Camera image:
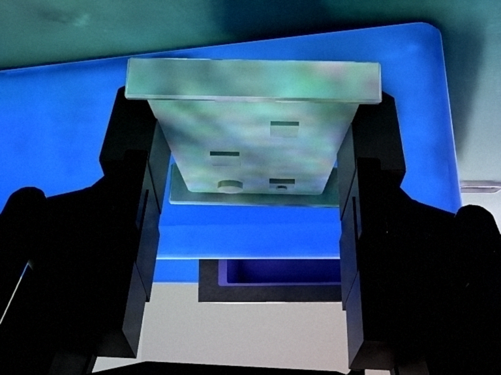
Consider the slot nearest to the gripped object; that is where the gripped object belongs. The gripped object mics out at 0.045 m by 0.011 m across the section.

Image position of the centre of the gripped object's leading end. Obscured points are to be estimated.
[255, 186]

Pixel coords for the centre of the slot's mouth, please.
[296, 261]

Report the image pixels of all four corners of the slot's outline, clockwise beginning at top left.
[227, 243], [369, 239], [371, 281], [226, 283]

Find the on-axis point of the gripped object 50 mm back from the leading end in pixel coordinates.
[253, 111]

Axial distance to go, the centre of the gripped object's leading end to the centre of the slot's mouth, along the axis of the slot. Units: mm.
Can't tell exactly from nearly end-on: roughly 35 to 54 mm. A side view would settle it.

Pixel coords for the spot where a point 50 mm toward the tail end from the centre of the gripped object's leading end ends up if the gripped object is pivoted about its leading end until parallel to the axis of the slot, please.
[179, 128]

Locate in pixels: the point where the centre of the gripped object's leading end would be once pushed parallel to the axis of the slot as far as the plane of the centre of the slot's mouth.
[289, 211]

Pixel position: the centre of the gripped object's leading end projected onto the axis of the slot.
[263, 248]

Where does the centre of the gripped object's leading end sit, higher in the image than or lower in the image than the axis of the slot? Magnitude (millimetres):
higher, 16.6 mm

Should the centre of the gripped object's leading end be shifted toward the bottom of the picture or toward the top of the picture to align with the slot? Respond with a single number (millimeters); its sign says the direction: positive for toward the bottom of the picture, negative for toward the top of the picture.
+16.6

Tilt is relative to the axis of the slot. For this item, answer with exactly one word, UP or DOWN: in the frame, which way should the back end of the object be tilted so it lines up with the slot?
DOWN

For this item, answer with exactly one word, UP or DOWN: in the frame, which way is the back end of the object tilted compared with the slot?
UP

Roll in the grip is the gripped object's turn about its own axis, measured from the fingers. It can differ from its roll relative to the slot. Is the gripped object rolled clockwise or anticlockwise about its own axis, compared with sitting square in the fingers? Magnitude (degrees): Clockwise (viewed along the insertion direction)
anticlockwise, 1°

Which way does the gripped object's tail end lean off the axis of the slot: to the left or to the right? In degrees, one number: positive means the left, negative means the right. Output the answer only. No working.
-16

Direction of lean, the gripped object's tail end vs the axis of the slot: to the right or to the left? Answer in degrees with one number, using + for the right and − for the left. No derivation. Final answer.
+16

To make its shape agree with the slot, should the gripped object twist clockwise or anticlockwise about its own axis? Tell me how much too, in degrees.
anticlockwise, 1°
